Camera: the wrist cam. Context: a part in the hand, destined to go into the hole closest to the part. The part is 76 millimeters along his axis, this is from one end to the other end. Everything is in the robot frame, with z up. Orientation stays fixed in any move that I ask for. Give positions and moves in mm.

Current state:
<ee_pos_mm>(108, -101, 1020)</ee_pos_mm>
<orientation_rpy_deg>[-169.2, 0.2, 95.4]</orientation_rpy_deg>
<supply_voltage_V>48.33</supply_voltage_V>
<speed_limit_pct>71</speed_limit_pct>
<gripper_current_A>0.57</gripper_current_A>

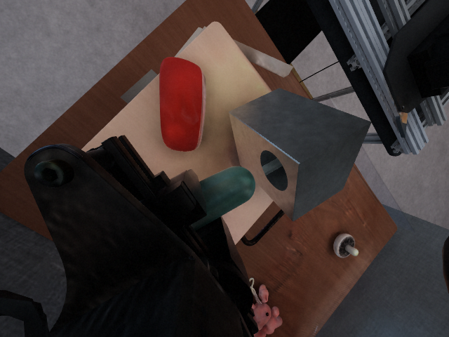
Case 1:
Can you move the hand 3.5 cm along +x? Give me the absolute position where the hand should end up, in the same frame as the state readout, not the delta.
(143, -101, 1020)
